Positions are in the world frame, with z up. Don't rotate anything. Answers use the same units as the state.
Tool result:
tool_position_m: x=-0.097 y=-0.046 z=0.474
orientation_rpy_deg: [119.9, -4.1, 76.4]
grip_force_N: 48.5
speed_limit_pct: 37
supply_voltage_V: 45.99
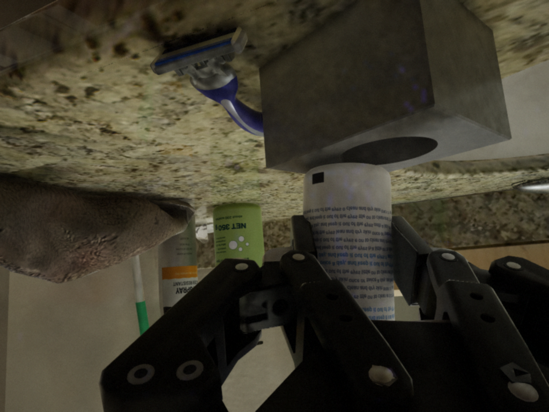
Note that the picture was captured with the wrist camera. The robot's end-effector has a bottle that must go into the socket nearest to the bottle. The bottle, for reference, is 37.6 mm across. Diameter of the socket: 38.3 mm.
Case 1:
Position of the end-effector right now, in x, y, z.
x=-0.097 y=-0.046 z=0.474
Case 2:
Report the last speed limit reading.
37%
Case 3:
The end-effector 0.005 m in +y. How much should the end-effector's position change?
x=0.000 y=0.005 z=0.000
